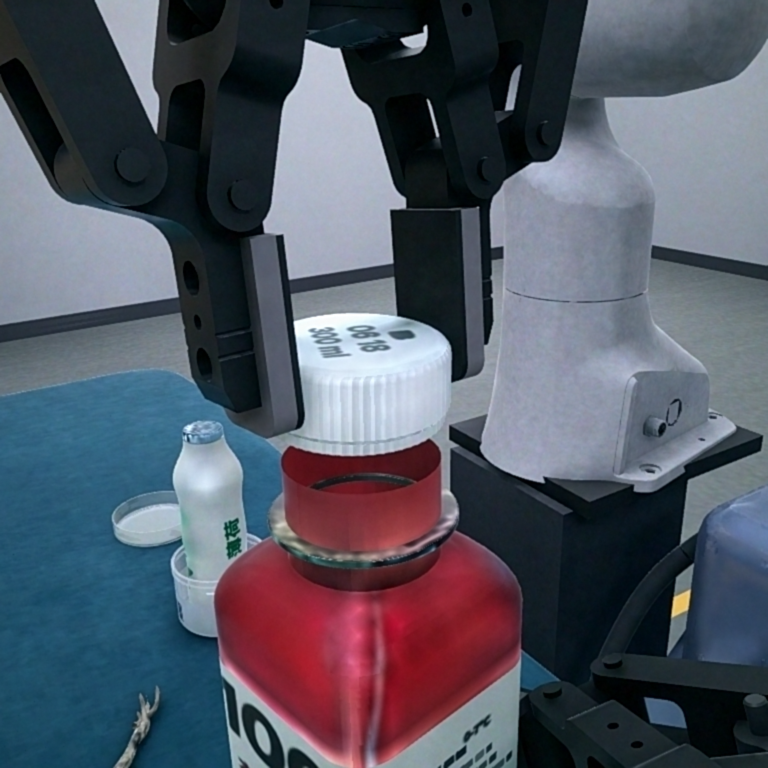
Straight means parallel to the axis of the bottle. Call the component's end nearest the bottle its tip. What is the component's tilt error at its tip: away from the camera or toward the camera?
The tip is off by 2° away from the camera.
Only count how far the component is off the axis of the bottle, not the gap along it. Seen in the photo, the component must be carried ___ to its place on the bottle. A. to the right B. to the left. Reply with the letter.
A
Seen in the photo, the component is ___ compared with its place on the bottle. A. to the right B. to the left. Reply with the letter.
B
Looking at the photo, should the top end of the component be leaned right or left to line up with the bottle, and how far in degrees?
Left, 2°
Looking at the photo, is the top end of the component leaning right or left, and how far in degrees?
Right, 2°
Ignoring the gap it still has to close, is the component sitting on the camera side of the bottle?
No
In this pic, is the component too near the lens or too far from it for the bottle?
Too far
